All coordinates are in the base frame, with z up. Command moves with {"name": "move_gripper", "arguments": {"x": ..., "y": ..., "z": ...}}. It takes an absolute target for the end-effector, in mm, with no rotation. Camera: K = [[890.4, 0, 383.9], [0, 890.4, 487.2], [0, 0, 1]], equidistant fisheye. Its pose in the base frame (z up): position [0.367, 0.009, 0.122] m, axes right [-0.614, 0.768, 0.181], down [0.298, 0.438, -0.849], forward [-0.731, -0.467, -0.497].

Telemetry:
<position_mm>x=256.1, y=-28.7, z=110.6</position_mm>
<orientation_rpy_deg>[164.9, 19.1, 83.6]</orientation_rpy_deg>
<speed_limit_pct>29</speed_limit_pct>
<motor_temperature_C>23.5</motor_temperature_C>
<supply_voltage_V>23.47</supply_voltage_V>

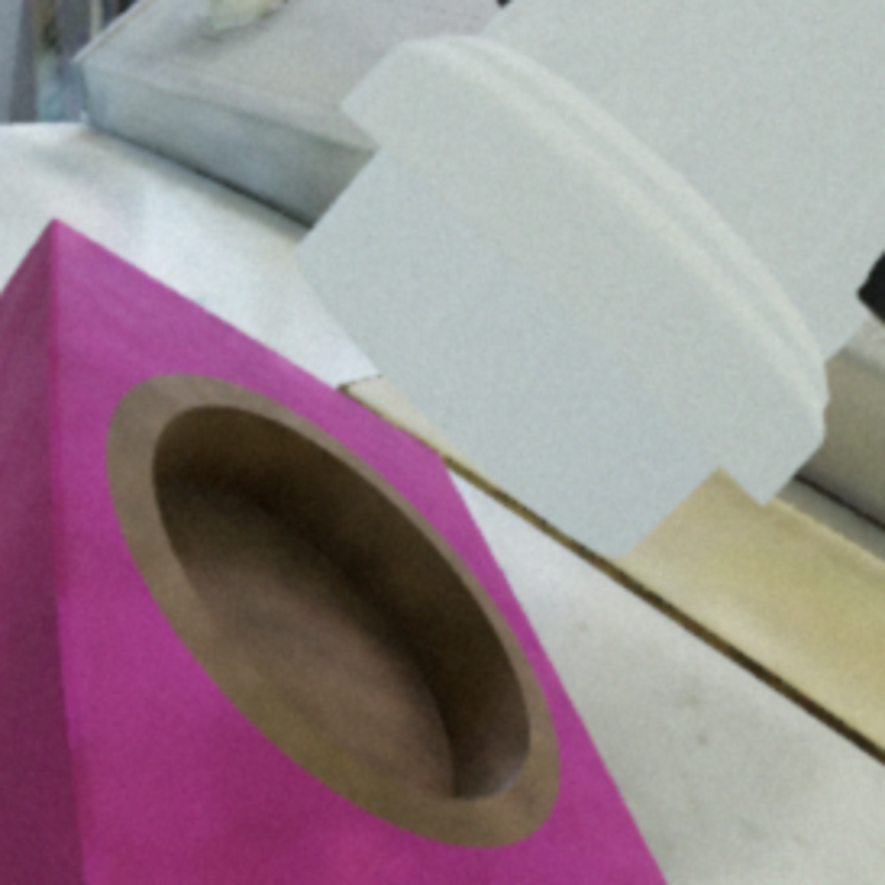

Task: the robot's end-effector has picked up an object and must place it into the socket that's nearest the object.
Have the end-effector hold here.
{"name": "move_gripper", "arguments": {"x": 256.1, "y": -28.7, "z": 110.6}}

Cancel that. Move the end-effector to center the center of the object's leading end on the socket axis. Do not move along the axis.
{"name": "move_gripper", "arguments": {"x": 268.2, "y": -16.8, "z": 110.6}}
